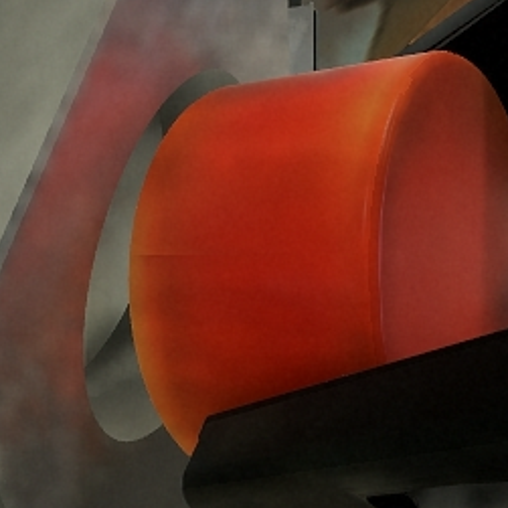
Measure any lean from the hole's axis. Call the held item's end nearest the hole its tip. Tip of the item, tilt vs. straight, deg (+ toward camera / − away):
-18°

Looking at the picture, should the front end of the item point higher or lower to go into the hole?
higher

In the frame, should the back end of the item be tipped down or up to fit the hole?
down

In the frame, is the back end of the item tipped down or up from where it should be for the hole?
up
